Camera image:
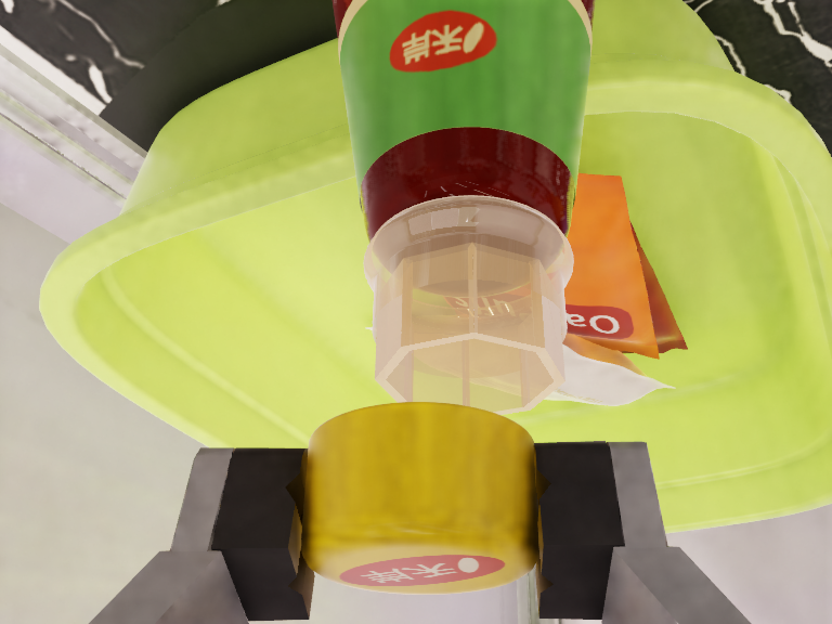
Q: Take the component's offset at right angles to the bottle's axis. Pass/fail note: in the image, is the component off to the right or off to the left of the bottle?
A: Off to the left
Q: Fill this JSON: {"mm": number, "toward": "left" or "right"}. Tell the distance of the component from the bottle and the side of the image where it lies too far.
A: {"mm": 6.7, "toward": "left"}
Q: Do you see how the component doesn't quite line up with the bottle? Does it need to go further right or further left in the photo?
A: It needs to go further right.
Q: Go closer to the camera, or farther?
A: Closer.
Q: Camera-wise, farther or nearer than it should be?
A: Farther
